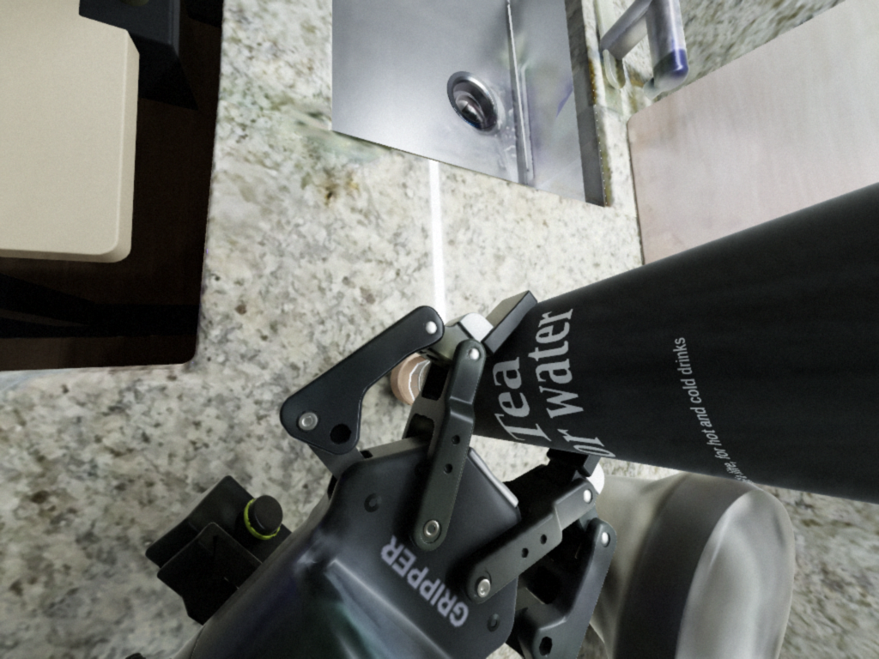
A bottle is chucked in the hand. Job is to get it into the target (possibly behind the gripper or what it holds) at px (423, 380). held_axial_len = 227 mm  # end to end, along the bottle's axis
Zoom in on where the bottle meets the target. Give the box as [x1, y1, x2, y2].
[350, 270, 550, 470]
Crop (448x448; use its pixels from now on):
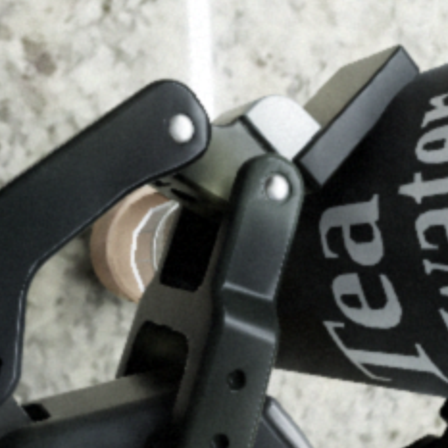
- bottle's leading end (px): [180, 254]
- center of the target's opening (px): [165, 246]
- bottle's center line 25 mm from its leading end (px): [216, 251]
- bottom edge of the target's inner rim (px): [158, 303]
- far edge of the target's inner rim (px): [214, 252]
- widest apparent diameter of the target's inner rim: 112 px
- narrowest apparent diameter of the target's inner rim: 101 px
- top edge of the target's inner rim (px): [171, 191]
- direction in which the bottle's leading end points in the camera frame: [-0.50, 0.20, 0.84]
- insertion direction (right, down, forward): [-0.42, 0.12, 0.90]
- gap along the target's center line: 9.1 mm
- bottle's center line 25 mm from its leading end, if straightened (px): [210, 258]
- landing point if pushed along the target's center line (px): [171, 253]
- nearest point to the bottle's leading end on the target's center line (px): [174, 247]
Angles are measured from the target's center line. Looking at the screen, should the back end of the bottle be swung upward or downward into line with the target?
downward
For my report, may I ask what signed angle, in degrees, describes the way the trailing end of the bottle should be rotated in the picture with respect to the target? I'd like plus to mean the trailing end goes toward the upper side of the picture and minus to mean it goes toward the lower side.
-6°
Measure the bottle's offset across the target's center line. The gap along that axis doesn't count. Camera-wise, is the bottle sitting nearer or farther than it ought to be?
farther
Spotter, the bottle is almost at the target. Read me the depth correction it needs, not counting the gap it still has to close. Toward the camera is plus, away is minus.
+2.9 mm
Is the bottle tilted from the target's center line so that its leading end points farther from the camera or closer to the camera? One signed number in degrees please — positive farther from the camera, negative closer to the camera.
-5
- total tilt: 7 degrees
